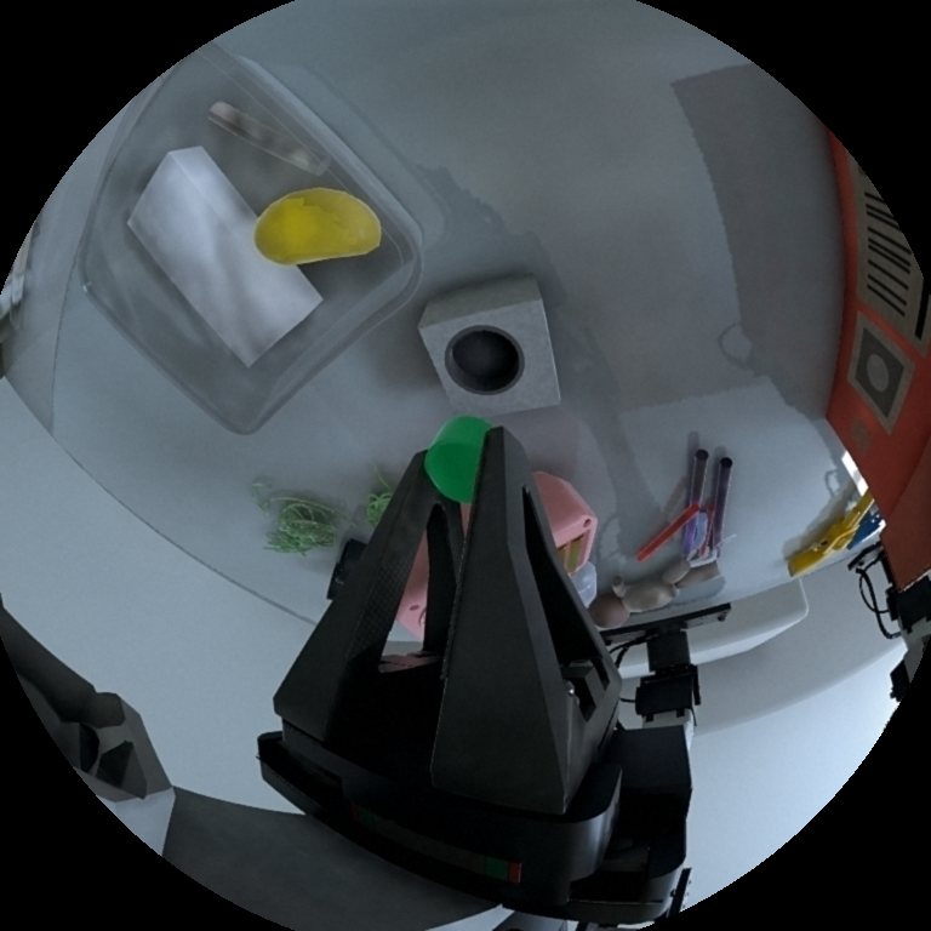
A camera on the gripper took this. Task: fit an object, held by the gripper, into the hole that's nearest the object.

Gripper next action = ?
Tilt the object's back end 11.3 deg to the right and 10.0 deg away from the viewer, pivoting on its leading end. Move the object 1.9 mm to the right and 11.8 mm toward the viewer. Then guide it straight in.
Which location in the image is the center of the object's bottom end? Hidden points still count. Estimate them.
[472, 448]
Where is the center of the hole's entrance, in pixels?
[484, 362]
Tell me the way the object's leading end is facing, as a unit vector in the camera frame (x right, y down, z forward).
[0.26, -0.61, 0.75]
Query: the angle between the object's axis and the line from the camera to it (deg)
38.3
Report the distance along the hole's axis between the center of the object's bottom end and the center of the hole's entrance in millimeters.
27.8 mm
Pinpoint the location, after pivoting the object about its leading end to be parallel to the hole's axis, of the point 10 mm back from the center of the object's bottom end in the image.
[469, 474]
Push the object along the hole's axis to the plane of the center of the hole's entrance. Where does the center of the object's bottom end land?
[476, 390]
